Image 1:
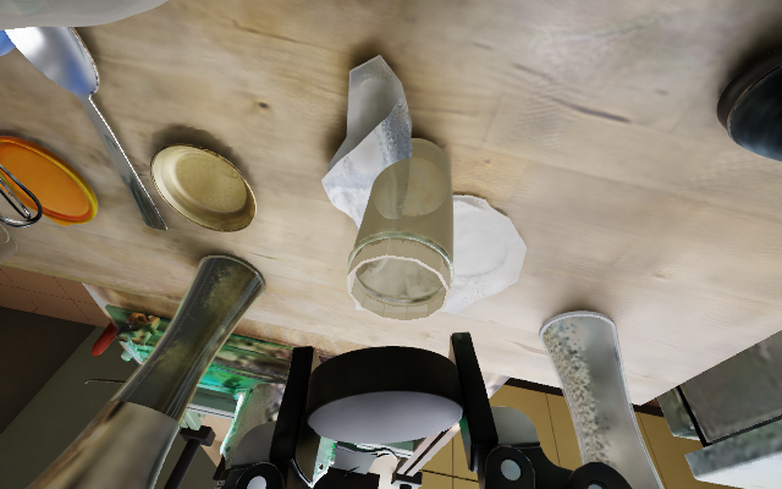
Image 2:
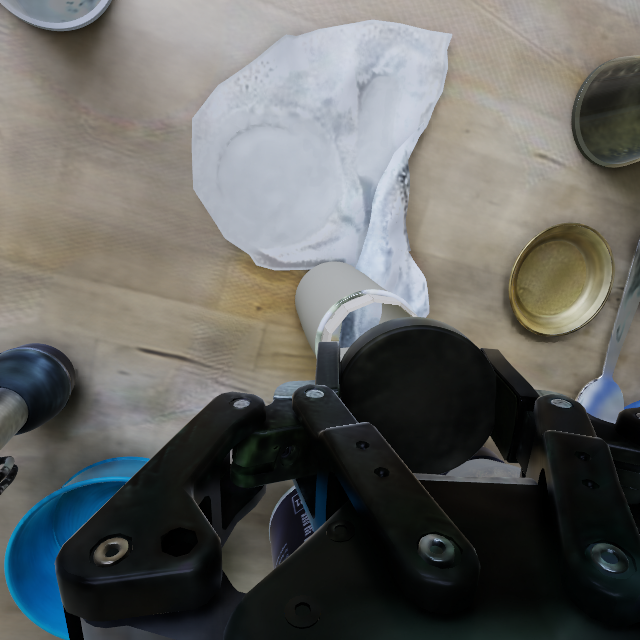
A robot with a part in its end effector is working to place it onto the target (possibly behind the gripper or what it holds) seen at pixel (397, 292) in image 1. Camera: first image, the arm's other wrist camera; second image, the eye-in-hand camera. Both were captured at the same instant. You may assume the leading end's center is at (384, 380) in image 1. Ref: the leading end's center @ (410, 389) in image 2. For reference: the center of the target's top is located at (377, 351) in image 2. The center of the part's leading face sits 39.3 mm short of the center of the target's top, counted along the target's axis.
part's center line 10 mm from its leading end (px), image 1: (385, 411)
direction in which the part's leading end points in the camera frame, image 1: [-0.05, -0.71, 0.71]
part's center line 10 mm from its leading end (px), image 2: (416, 401)
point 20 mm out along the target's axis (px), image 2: (393, 368)
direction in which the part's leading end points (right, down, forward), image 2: [0.01, -0.21, 0.98]
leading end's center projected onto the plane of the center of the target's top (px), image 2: (376, 352)
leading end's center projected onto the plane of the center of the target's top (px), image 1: (398, 291)

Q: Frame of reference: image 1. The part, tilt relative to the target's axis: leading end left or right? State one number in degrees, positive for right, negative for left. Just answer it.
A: -11

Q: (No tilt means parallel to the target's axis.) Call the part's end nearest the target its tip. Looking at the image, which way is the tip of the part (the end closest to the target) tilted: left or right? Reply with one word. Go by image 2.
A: right

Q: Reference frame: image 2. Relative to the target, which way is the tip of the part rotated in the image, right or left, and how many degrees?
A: Right, 10 degrees
